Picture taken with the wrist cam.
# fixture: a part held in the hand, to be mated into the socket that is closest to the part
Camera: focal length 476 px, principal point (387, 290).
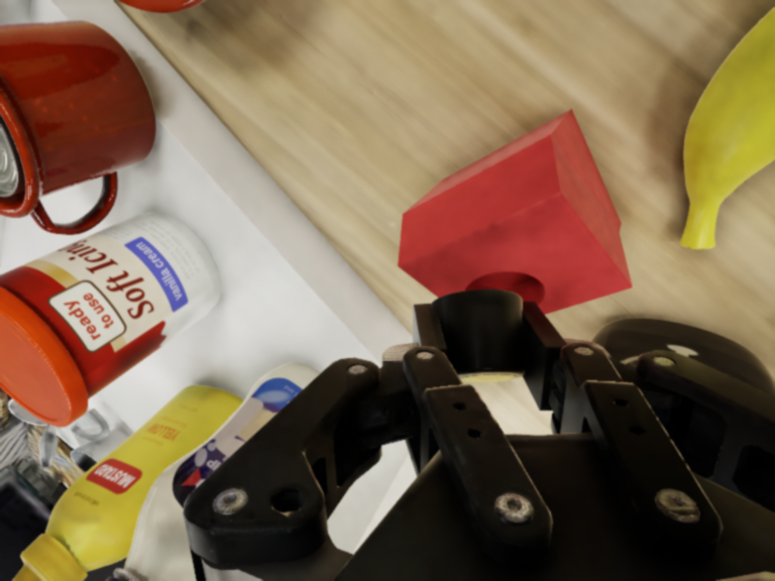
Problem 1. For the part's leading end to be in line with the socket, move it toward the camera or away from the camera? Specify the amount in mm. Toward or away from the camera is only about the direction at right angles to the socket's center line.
36 mm away

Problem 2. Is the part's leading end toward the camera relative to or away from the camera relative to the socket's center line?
Toward

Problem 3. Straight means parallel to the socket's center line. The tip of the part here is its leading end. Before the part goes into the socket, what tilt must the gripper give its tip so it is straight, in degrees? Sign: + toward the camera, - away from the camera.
-16.8°

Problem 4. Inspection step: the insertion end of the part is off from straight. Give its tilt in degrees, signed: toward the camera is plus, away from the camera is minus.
16.8°

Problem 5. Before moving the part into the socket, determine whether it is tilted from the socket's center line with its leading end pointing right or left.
Left

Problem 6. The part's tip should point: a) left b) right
b
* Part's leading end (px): (475, 303)
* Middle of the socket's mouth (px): (503, 295)
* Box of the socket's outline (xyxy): [464, 271, 545, 315]
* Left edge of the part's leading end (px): (430, 307)
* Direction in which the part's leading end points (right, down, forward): [-0.03, -0.95, 0.32]
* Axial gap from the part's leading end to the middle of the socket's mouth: 27 mm
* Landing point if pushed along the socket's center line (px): (474, 244)
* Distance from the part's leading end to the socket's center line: 38 mm
